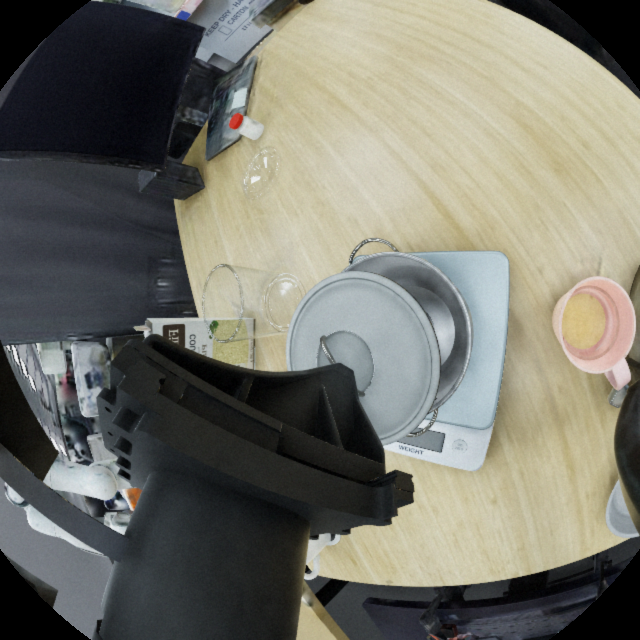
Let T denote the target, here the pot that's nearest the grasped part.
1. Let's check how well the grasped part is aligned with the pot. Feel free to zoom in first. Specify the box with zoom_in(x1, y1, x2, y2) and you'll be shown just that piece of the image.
zoom_in(180, 130, 540, 490)
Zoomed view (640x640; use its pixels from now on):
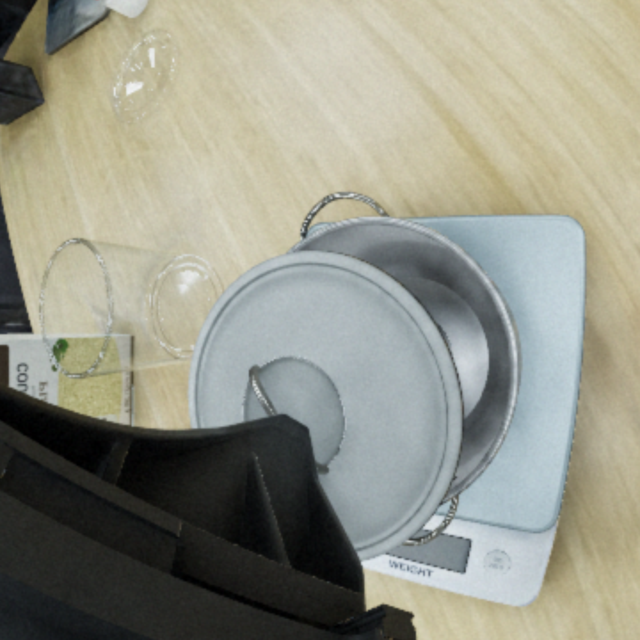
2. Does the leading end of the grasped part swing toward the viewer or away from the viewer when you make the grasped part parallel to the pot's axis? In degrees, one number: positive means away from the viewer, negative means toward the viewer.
1
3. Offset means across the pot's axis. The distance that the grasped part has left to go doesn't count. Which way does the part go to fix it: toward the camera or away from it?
Toward the camera, 19 mm.
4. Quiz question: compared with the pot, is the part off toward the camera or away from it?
Away from it
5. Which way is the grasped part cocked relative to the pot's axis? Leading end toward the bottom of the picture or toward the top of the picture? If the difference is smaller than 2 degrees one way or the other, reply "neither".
neither
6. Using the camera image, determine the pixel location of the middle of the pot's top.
[362, 371]
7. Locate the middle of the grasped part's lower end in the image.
[307, 412]
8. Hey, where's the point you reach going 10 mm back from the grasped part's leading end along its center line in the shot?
[292, 417]
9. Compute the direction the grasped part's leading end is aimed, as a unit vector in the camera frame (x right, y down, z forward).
[0.63, -0.04, 0.78]
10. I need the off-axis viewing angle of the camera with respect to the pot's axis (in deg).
25 degrees
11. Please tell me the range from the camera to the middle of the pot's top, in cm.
18.9 cm
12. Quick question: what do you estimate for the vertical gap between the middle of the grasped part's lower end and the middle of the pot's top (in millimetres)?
16 mm
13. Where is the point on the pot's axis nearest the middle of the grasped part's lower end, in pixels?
[343, 376]
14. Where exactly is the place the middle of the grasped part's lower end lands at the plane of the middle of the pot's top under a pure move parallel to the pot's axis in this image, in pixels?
[328, 405]
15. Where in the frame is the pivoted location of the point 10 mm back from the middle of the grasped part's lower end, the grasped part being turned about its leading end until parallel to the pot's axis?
[293, 417]
